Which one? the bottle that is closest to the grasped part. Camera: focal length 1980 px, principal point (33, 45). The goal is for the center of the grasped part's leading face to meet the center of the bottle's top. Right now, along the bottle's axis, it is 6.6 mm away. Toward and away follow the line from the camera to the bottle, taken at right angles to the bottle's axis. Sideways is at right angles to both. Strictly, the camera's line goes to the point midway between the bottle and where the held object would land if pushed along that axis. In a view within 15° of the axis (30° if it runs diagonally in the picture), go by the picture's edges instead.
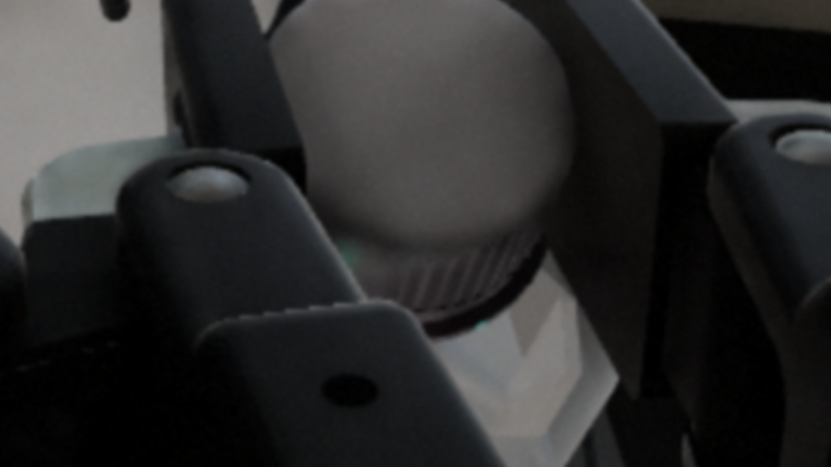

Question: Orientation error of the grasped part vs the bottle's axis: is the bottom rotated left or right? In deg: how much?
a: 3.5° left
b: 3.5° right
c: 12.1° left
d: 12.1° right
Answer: b
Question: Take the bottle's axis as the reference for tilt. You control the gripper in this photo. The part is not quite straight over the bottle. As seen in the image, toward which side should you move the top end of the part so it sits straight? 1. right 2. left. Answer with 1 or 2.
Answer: 1
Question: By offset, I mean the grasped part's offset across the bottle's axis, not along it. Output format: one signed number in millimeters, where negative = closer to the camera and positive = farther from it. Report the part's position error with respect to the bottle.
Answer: 1.0
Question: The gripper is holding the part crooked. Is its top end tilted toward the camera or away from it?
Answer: toward
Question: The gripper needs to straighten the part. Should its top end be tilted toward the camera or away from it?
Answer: away
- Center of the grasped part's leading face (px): (387, 199)
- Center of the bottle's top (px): (465, 309)
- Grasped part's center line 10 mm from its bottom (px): (404, 140)
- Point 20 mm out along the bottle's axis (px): (550, 149)
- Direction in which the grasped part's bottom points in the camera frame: [0.01, 0.54, 0.84]
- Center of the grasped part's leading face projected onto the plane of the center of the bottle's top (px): (364, 249)
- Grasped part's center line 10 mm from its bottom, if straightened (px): (425, 117)
